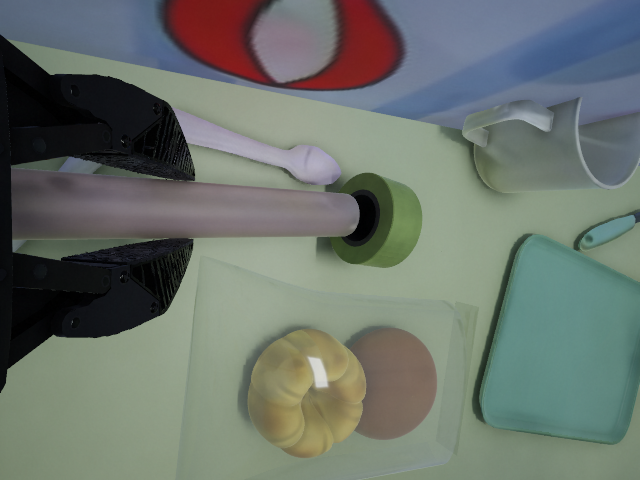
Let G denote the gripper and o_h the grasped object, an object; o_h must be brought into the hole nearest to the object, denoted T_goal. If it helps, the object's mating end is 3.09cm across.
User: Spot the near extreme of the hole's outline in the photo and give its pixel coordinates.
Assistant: x=374, y=222

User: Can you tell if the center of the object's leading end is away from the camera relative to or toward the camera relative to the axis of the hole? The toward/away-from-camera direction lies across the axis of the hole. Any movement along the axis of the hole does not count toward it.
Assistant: Toward

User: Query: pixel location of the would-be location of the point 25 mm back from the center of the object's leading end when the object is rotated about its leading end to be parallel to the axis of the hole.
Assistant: x=319, y=208

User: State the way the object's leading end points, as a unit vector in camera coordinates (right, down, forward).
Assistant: [0.81, -0.01, 0.59]

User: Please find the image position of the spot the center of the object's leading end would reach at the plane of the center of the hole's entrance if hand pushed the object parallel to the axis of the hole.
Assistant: x=360, y=218

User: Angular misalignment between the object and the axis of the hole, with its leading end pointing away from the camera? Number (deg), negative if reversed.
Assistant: -0.1

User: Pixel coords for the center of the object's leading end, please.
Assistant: x=346, y=215

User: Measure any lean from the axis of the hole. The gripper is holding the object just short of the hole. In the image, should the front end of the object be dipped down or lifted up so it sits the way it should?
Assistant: down

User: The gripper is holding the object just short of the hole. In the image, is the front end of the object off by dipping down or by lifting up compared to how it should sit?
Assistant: up

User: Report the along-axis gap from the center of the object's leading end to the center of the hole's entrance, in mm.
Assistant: 13.5

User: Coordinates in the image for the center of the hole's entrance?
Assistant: x=357, y=217

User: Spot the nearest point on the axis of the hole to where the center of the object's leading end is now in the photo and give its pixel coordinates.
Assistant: x=344, y=214
